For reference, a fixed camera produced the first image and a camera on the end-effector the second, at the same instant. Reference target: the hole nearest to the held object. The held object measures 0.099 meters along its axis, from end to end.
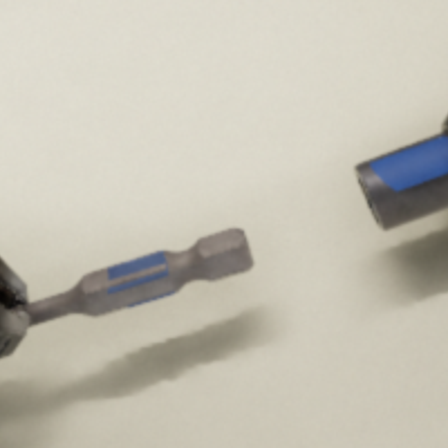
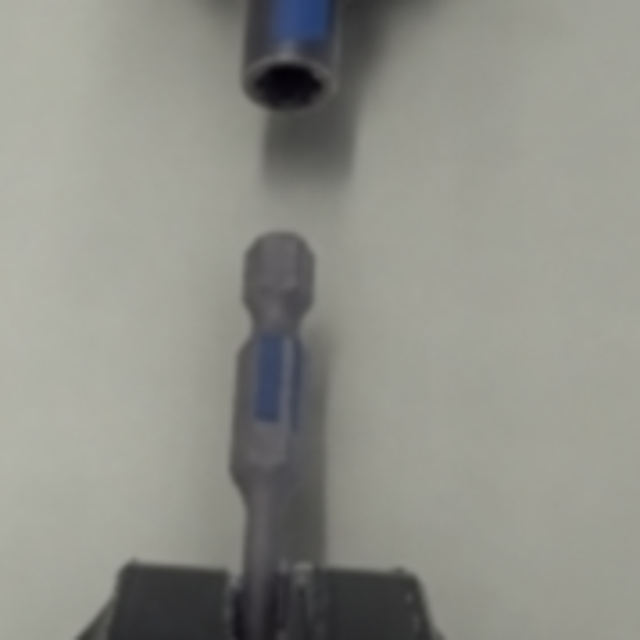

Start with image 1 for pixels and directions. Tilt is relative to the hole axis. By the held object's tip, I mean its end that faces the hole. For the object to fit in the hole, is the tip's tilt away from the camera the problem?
Yes

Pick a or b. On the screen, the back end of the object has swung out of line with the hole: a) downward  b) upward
b

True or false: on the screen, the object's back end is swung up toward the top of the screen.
True
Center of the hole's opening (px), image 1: (367, 198)
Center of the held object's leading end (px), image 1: (248, 247)
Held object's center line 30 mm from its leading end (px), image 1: (63, 304)
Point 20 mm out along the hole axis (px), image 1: (241, 245)
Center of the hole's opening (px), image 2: (288, 86)
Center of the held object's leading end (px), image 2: (280, 245)
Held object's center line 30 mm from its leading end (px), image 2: (264, 522)
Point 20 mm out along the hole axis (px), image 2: (277, 250)
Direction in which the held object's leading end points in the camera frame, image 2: [0.09, -0.87, 0.48]
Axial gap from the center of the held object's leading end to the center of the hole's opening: 19.1 mm
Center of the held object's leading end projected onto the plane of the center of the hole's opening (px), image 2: (290, 90)
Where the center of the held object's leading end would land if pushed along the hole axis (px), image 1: (369, 202)
